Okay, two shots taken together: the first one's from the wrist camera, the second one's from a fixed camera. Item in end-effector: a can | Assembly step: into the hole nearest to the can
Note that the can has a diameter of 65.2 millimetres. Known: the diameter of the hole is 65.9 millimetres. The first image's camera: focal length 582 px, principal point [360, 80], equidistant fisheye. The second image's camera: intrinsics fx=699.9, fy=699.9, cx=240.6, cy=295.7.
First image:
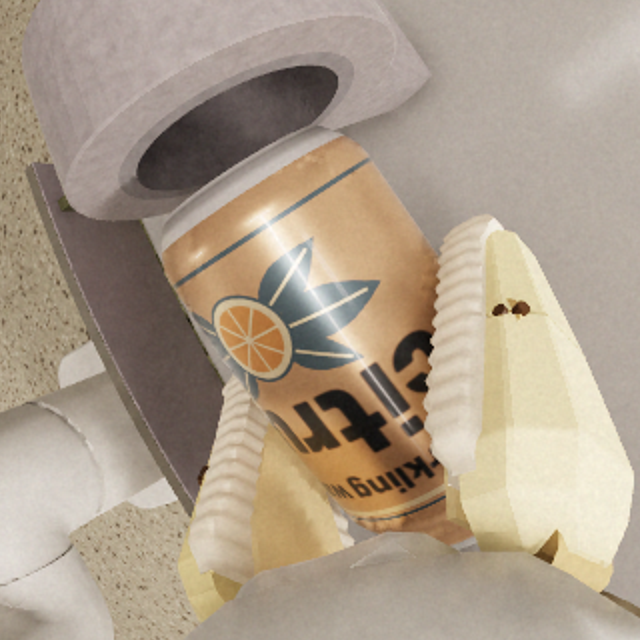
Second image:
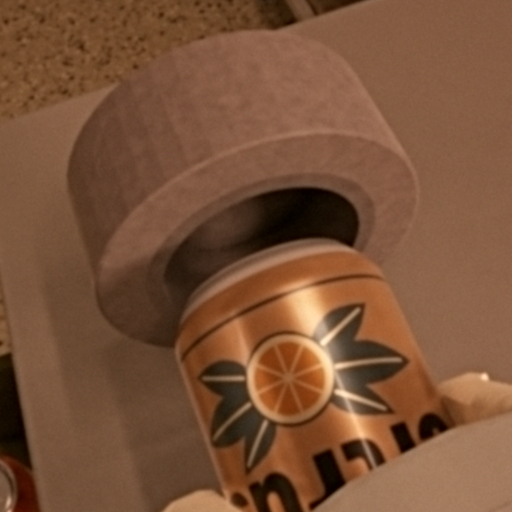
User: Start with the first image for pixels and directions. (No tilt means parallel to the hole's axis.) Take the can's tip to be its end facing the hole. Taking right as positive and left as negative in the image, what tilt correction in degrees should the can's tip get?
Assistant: 5.0°

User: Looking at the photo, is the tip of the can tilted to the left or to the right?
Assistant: To the left.

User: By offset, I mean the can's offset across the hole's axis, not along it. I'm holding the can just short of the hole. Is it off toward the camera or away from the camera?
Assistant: It's off toward the camera.

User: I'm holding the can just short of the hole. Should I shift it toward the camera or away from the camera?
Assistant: I should shift it away from the camera.

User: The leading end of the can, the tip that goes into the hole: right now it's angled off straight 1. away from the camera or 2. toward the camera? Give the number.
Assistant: 2

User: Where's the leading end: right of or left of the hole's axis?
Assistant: Left

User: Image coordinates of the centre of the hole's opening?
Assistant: [240, 133]

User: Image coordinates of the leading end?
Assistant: [240, 176]

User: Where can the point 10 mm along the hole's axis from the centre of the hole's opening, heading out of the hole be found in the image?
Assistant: [256, 162]

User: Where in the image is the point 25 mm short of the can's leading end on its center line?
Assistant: [291, 251]

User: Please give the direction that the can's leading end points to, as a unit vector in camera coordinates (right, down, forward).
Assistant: [-0.57, -0.81, 0.14]

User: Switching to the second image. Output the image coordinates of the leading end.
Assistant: [265, 284]

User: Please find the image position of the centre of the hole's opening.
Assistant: [263, 259]

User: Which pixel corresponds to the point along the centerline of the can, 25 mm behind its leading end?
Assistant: [296, 359]

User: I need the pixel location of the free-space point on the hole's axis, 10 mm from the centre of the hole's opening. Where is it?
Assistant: [274, 284]

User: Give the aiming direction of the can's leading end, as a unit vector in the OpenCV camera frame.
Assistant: [-0.35, -0.87, 0.34]

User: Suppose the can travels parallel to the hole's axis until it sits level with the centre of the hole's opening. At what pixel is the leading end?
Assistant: [251, 251]

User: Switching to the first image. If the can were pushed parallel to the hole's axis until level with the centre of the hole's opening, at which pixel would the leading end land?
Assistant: [221, 138]

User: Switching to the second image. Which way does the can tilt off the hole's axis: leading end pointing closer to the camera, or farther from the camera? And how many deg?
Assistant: 10.3 degrees closer

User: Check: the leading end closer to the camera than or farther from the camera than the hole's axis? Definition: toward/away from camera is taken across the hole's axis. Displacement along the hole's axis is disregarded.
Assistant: Closer

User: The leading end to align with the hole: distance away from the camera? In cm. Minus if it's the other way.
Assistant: 0.68
